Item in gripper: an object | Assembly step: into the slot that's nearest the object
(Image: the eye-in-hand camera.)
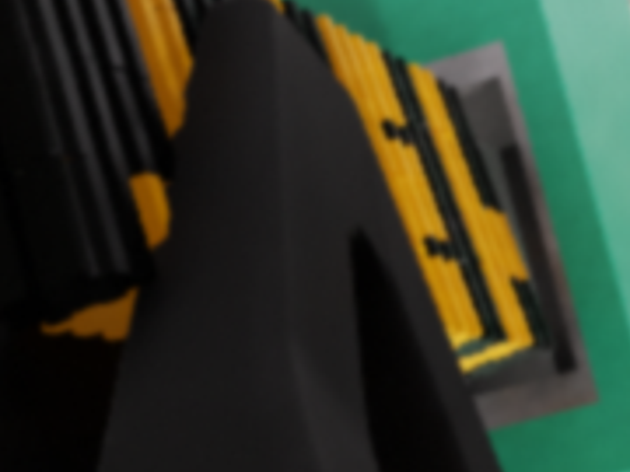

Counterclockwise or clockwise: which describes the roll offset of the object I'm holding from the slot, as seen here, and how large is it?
Counterclockwise, 7°.
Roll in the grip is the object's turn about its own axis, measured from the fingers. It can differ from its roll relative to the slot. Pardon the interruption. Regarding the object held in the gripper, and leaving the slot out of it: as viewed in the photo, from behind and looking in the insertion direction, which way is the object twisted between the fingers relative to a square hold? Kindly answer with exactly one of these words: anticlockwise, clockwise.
anticlockwise
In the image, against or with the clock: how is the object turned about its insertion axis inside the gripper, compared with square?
against the clock
